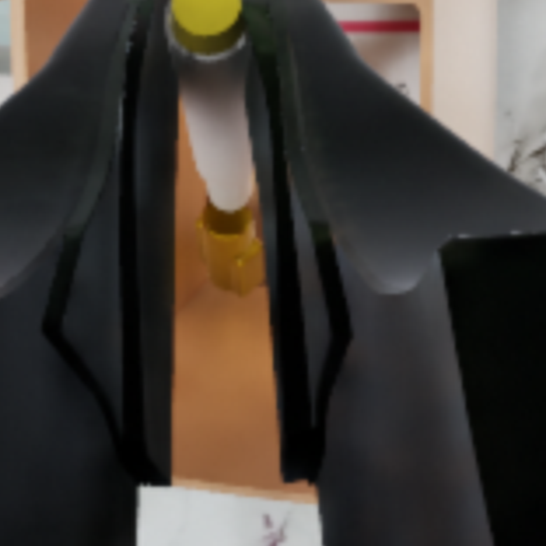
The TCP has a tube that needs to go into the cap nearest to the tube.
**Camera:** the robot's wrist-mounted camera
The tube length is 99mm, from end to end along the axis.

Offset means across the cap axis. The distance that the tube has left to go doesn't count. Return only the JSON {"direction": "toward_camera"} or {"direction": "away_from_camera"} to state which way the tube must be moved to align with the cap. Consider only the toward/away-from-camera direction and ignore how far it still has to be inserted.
{"direction": "away_from_camera"}

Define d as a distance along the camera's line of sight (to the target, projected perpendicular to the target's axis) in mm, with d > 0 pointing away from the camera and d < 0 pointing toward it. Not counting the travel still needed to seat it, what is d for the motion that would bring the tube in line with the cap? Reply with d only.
3.1

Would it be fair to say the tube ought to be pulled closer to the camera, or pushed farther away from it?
pushed

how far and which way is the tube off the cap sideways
1.0 mm right

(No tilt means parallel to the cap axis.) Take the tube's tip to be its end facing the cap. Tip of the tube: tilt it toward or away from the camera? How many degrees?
Toward, 14°

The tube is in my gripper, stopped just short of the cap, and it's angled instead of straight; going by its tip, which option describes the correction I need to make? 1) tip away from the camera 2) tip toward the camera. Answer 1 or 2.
2

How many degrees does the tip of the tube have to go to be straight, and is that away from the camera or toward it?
14°, toward the camera
